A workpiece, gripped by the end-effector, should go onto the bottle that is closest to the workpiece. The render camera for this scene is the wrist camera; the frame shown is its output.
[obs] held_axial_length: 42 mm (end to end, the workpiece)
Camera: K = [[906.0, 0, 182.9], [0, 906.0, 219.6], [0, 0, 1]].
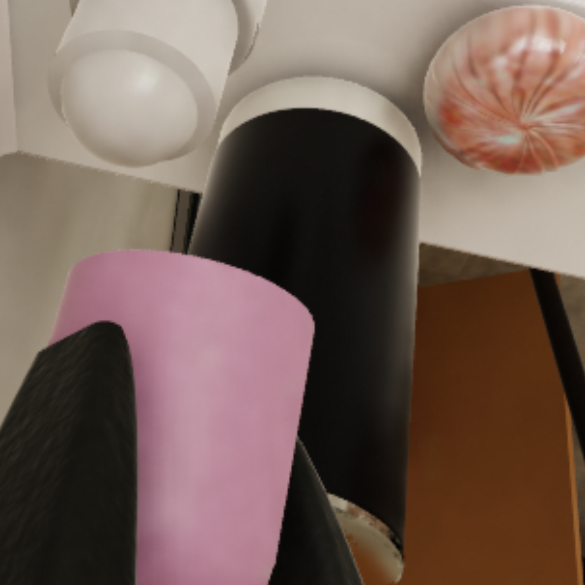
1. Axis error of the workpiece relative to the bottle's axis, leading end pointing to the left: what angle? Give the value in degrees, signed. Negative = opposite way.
+2

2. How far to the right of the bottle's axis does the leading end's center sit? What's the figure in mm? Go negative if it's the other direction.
+19

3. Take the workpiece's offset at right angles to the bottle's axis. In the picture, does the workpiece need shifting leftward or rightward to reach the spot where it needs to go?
It needs shifting leftward.

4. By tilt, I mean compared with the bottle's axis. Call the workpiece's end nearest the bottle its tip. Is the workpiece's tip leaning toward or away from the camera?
It's leaning toward the camera.

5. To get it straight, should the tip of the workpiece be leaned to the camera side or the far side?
Lean it 14° to the far side.

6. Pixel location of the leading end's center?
(189, 305)

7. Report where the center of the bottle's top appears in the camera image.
(114, 145)

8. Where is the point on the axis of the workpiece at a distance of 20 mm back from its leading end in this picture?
(159, 439)

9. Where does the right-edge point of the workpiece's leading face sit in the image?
(309, 336)

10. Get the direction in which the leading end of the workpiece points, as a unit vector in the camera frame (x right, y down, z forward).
[0.21, -0.88, 0.43]

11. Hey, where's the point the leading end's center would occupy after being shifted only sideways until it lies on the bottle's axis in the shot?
(66, 276)

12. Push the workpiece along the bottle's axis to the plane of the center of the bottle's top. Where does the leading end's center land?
(223, 170)

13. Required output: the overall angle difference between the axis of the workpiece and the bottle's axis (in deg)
14
